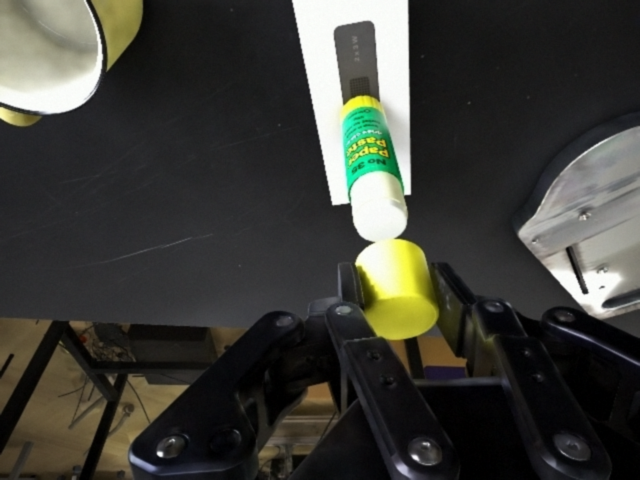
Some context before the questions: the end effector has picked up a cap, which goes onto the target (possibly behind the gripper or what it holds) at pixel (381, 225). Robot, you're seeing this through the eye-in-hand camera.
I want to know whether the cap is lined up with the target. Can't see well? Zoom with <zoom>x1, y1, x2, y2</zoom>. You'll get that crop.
<zoom>310, 170, 490, 350</zoom>
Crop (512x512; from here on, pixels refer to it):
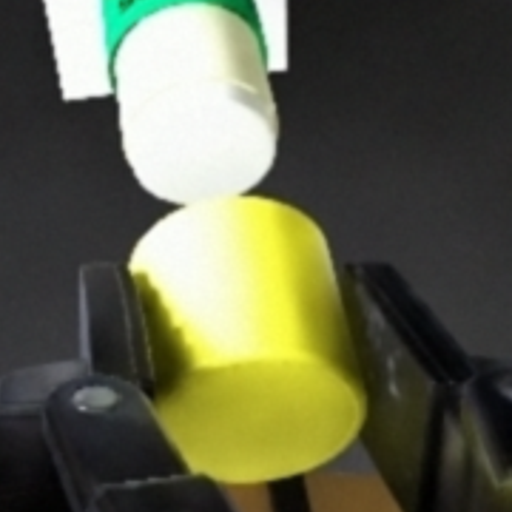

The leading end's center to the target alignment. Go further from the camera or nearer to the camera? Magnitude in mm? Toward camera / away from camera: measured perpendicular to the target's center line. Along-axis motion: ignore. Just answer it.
1.6 mm further

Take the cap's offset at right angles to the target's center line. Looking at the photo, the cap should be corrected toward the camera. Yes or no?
No

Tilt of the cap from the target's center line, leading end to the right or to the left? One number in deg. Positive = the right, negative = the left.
+0.1

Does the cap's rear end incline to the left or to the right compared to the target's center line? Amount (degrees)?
0.1° left
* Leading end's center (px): (227, 267)
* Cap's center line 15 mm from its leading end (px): (241, 343)
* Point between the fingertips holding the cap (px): (230, 325)
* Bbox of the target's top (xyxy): [131, 100, 277, 208]
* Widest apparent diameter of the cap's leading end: 200 px
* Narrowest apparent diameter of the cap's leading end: 133 px
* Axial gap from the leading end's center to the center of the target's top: 27.0 mm
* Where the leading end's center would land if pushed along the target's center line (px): (205, 149)
